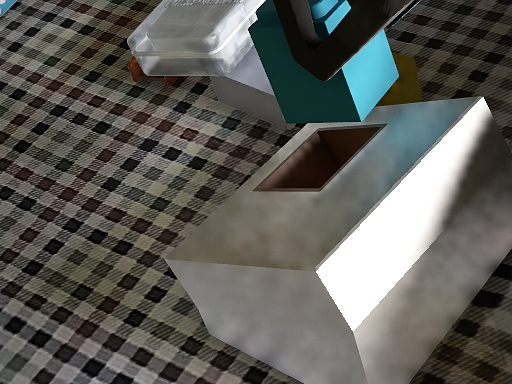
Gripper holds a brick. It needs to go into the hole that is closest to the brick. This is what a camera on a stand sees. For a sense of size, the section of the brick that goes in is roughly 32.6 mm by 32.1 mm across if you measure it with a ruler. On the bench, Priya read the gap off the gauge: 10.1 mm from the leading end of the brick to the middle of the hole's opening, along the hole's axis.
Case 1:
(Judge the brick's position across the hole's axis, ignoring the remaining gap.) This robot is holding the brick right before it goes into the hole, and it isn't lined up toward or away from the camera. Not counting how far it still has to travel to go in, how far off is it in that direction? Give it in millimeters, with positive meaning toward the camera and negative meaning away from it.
-11.7 mm
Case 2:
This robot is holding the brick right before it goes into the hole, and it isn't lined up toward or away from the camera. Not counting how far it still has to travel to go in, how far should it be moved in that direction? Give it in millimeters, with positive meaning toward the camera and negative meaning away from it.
+11.7 mm
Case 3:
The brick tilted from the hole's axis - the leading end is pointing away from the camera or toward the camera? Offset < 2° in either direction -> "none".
Away
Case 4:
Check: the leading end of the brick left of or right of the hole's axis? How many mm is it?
Right, 17.7 mm
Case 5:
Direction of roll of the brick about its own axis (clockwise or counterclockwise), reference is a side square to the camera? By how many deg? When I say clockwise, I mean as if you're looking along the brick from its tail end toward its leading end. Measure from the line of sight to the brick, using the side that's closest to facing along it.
Clockwise, 36°
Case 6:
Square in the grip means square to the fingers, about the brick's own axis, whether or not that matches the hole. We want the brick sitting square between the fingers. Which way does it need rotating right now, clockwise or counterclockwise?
It needs rotating clockwise, by 14°.
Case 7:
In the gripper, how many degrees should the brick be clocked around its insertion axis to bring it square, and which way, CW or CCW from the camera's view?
14° CW
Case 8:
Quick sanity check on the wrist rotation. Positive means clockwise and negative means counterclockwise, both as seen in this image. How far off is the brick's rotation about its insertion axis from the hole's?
-13°
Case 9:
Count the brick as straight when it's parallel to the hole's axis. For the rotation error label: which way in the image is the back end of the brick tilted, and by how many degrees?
Right, 9°
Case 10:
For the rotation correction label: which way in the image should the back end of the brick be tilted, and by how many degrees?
Left, 9°
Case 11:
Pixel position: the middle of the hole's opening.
(318, 157)
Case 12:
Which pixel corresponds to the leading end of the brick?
(343, 100)
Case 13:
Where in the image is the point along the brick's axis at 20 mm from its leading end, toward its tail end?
(326, 51)
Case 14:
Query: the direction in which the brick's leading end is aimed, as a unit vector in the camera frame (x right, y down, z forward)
[0.34, 0.82, 0.46]
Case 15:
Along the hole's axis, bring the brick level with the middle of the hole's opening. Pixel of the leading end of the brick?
(356, 123)
